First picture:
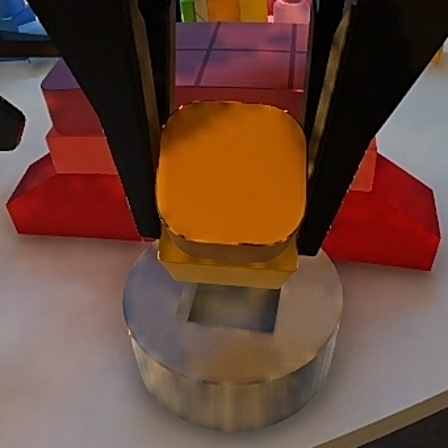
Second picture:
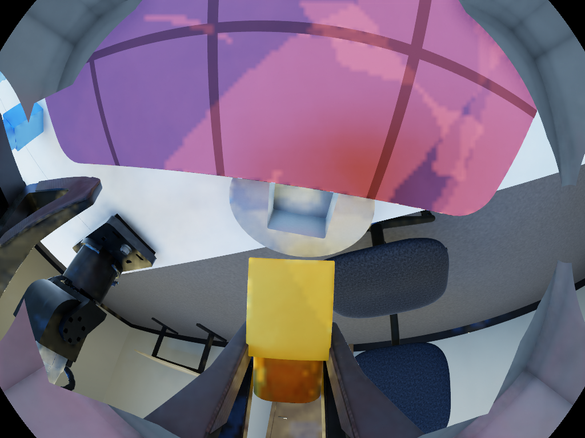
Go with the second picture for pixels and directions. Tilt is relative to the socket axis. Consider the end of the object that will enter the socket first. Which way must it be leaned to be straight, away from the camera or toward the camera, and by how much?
Away from the camera, 34°
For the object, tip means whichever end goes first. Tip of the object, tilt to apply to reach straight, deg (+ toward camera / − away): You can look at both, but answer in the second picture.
-34°
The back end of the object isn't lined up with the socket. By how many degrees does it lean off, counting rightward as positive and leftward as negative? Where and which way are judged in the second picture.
+8°
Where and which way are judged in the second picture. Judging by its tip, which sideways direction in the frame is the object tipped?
Left
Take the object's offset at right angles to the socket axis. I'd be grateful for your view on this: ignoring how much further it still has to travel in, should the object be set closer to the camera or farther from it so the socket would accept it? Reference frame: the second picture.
closer
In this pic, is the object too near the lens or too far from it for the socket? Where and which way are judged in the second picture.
Too far
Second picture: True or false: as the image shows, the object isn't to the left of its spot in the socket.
True
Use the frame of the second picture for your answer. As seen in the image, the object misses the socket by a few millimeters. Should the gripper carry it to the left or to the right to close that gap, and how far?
To the left, 0.8 mm
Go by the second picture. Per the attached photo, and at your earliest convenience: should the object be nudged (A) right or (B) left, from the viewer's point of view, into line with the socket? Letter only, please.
B
